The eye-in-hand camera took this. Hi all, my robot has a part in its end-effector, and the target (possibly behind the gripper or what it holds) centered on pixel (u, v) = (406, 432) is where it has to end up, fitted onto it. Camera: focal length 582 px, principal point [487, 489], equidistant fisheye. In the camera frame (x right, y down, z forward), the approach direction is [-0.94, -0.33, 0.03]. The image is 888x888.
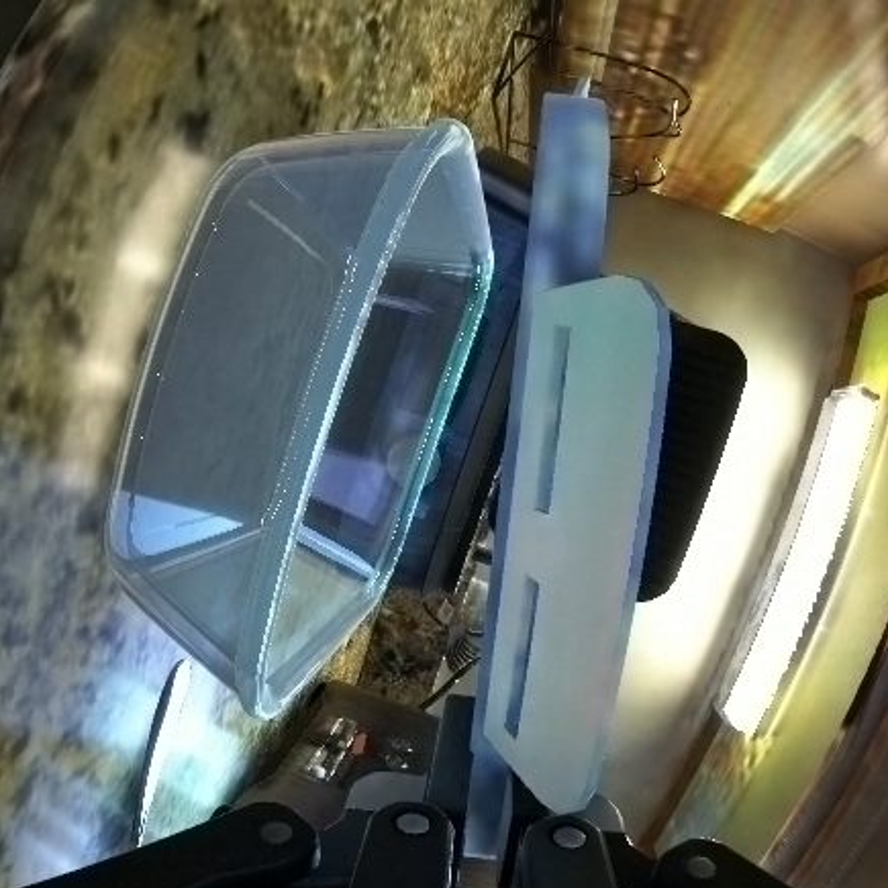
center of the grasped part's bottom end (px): [506, 469]
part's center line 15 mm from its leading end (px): [556, 475]
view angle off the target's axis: 79 deg
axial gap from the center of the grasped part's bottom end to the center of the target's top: 35 mm
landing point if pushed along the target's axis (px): [396, 430]

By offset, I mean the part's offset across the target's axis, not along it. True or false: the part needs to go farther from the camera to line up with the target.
True

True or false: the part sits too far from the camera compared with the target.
False

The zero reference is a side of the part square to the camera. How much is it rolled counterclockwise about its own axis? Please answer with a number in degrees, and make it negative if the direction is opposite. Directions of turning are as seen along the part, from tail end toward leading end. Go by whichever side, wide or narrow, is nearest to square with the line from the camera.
6
